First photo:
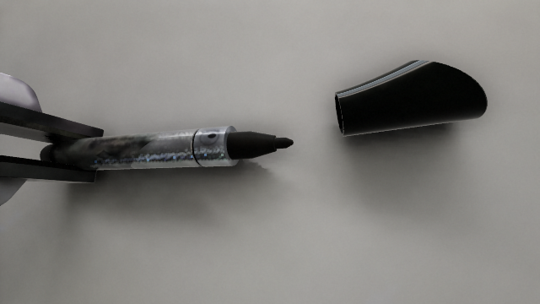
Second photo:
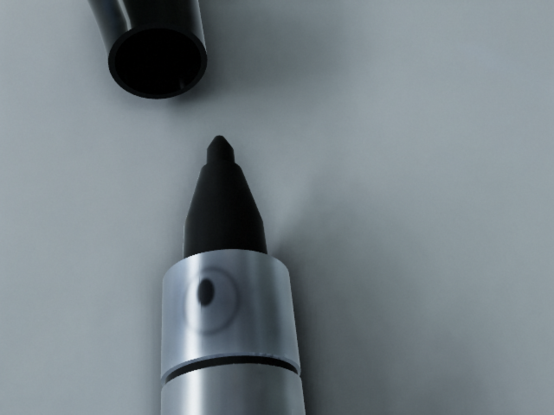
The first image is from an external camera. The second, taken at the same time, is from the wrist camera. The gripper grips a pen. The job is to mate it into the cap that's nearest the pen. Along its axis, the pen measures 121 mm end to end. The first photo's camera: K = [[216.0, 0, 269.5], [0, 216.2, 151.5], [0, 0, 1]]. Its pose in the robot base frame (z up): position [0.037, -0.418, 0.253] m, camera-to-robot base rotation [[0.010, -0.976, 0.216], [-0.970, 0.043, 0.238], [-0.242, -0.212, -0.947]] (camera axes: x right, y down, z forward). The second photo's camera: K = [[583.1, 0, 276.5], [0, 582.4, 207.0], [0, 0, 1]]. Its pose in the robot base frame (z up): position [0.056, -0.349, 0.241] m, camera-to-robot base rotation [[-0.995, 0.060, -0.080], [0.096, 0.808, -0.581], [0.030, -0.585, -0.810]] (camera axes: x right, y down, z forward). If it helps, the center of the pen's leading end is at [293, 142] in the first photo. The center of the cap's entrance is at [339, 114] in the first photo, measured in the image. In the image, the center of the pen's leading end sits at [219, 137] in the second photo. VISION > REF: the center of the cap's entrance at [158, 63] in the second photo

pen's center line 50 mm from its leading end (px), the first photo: [175, 149]
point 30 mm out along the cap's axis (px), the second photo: [183, 214]
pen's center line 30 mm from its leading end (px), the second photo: [229, 328]
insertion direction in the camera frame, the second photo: [-0.22, -0.80, 0.55]
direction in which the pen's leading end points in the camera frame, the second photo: [-0.10, -0.82, 0.57]
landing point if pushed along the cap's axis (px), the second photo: [201, 59]
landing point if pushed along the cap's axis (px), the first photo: [342, 133]
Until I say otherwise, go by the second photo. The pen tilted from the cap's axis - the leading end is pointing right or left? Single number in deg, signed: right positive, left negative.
7
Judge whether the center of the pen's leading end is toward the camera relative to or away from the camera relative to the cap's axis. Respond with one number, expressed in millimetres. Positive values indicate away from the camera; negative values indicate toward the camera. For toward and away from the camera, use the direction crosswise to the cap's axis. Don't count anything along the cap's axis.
0.7
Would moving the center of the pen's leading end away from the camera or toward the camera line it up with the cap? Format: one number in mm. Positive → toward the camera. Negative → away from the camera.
0.7
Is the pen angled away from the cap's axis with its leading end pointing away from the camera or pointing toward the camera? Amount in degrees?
0°
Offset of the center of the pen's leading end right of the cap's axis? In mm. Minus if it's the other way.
6.9
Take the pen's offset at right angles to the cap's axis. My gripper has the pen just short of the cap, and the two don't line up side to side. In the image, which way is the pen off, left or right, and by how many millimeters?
Right, 6.9 mm
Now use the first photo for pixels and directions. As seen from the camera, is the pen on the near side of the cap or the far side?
near
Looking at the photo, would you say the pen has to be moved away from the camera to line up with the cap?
Yes
